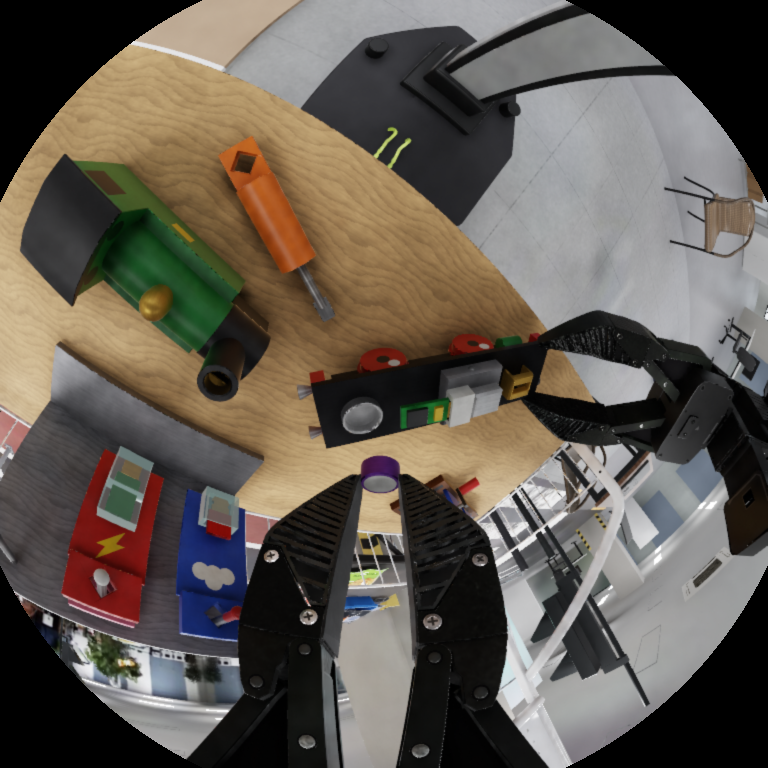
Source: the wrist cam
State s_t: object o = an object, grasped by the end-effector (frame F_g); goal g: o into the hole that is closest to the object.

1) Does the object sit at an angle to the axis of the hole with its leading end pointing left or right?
Right
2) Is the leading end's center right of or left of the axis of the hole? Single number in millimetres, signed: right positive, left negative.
1
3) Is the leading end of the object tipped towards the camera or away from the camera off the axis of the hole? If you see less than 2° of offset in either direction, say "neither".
neither
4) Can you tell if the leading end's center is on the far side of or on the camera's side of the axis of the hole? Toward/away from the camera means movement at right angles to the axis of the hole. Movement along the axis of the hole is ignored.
Camera's side
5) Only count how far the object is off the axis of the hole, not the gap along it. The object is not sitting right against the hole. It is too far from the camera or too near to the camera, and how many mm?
Too near to the camera, by 2 mm.
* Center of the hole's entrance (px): [363, 419]
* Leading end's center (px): [380, 466]
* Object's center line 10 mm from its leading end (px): [380, 484]
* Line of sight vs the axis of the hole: 44°
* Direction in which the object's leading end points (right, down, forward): [0.01, -0.63, 0.77]
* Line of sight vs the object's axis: 55°
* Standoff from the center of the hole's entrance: 35 mm
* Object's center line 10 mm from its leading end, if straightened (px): [386, 483]
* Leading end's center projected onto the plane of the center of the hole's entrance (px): [363, 416]
